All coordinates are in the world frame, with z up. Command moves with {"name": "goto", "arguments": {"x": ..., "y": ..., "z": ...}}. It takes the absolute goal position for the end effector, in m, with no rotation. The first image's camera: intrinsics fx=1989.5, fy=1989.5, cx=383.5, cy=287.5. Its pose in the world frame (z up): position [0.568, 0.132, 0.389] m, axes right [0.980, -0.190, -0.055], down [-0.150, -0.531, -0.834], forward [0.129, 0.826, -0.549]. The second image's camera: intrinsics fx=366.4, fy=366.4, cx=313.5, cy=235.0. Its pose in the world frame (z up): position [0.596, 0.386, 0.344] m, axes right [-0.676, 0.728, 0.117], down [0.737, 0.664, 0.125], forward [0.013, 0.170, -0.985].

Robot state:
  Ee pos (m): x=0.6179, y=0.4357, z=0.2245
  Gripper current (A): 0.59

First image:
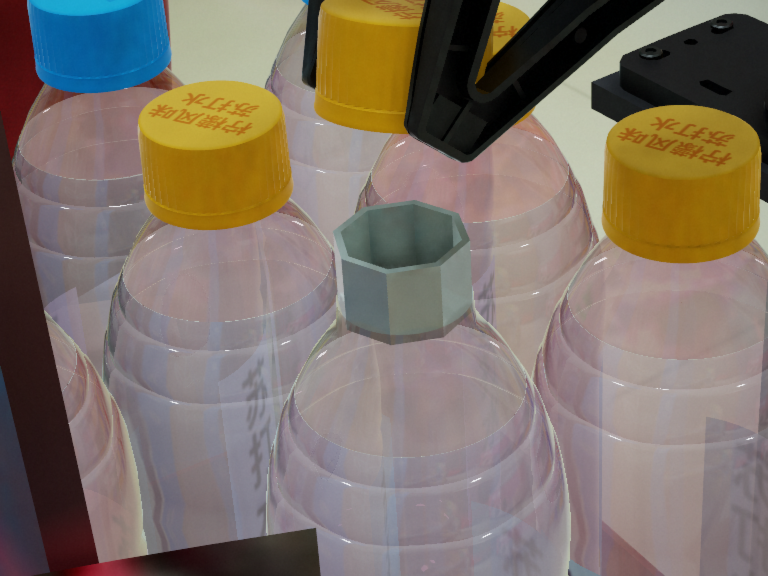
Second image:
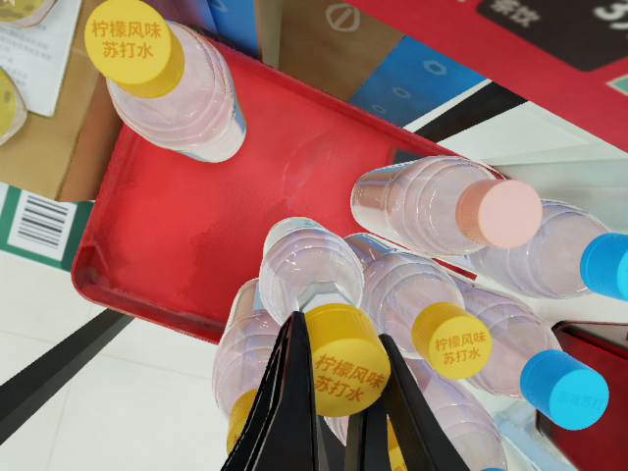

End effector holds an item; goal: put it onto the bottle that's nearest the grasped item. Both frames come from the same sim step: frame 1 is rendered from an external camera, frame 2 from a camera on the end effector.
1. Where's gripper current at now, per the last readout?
0.59 A
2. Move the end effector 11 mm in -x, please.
{"name": "goto", "arguments": {"x": 0.6069, "y": 0.4357, "z": 0.2245}}
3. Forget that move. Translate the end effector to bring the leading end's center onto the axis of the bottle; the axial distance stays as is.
{"name": "goto", "arguments": {"x": 0.6168, "y": 0.4393, "z": 0.2245}}
